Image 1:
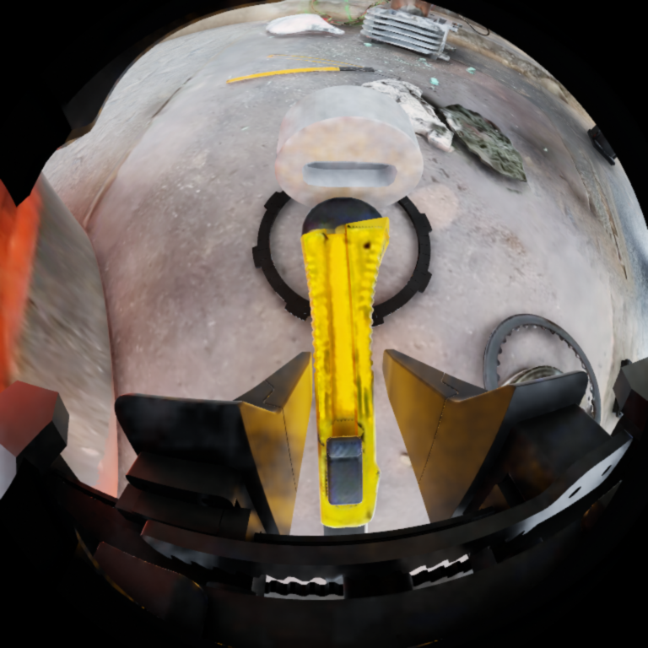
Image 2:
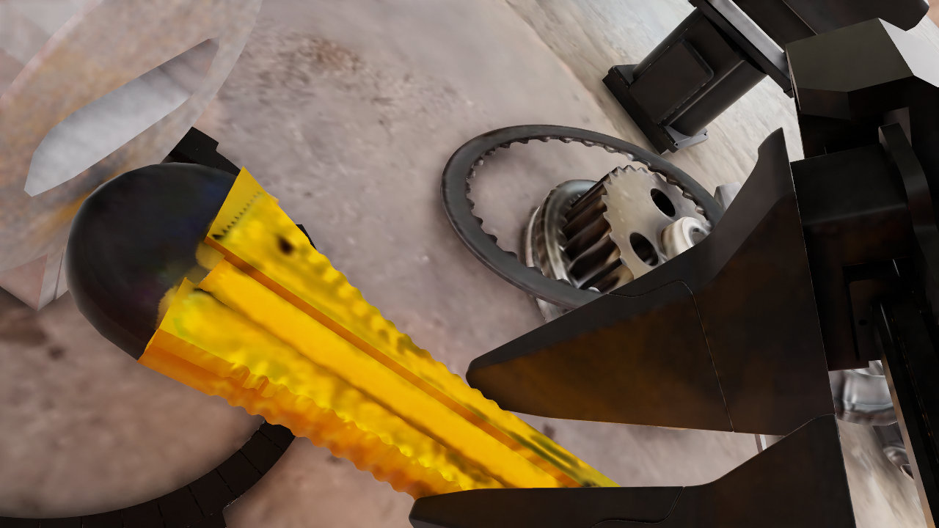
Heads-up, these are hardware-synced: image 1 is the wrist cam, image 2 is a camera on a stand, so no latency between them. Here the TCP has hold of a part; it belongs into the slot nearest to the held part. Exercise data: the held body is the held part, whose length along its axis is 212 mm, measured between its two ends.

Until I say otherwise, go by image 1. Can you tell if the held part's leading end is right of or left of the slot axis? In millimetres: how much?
4.5 mm left
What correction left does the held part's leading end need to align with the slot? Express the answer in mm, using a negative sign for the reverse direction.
-4.5
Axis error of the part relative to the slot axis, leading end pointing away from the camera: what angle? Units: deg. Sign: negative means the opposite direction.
+4
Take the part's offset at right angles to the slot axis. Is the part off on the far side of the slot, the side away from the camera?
Yes
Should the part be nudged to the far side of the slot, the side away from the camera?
No
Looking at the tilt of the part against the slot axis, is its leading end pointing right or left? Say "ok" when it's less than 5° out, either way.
ok
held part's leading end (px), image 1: (342, 201)
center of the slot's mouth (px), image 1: (349, 174)
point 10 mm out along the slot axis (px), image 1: (351, 191)
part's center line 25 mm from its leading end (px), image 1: (345, 240)
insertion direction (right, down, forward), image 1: [-0.01, -0.99, 0.16]
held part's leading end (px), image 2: (97, 195)
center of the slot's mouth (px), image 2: (133, 111)
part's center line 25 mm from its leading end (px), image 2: (217, 273)
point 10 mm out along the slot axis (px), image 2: (184, 151)
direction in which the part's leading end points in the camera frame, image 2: [-0.81, -0.57, -0.15]
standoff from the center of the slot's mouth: 0.5 mm
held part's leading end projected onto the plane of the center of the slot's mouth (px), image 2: (95, 194)
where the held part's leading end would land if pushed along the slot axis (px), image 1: (342, 200)
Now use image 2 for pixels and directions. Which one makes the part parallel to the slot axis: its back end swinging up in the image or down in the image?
down
